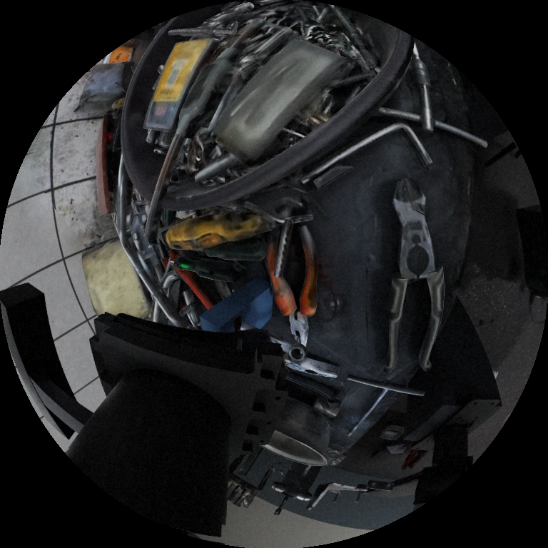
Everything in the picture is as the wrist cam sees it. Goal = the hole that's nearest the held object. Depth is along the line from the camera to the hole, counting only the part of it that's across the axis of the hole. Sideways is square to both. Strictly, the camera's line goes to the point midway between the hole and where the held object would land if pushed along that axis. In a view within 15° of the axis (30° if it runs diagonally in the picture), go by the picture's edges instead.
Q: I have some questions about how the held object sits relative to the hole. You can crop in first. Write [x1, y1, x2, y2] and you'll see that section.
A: [190, 270, 290, 370]
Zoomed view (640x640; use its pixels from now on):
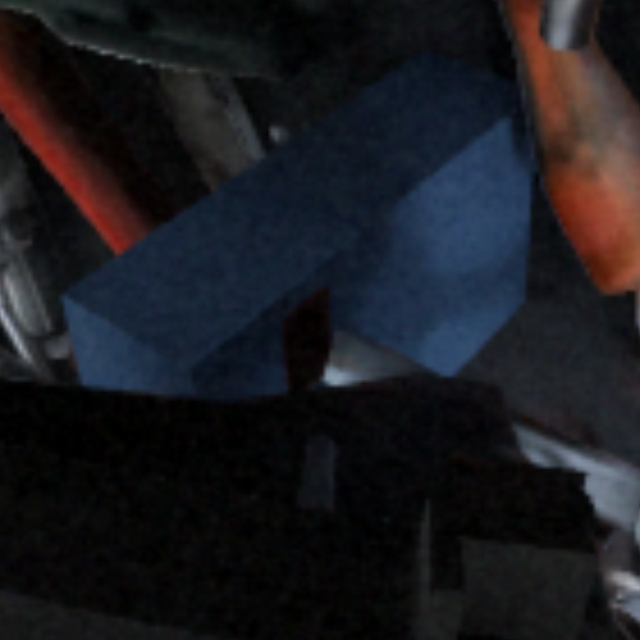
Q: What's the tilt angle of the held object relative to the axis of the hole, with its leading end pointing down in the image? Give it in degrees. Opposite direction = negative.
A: -1
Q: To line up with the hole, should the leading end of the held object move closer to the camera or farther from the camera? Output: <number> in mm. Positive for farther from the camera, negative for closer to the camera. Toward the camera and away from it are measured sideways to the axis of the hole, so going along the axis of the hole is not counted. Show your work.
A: Leading end at (335, 353), hole at (308, 345)
Gap along the axis ≈ 2.1 mm
Pushed straight in, it lands at (323, 347)
Its miss has a component of 15.2 px farther from the camera
Scale that way ≈ 3.3 px/mm
Offset = 15.2 / 3.3 = 4.6 mm
=> -4.6
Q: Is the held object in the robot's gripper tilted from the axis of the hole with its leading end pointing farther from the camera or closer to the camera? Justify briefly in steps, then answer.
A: If it were straight, the held object would be seen about 62° from end-on
It's seen about 67° from end-on
Its tail end leans 67 - 62 = 5° farther from the camera, so its leading end points closer to the camera
=> Closer
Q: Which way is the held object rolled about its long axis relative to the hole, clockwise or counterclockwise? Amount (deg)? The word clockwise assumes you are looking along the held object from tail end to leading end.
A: Hard to tell from this view: probably between 46° clockwise and 11° clockwise. A closer look or another angle would help.
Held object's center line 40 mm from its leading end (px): (573, 472)
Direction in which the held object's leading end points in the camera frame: [-0.88, -0.33, 0.35]
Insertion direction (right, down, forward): [-0.86, -0.27, 0.42]
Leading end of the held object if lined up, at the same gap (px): (319, 351)
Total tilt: 5°
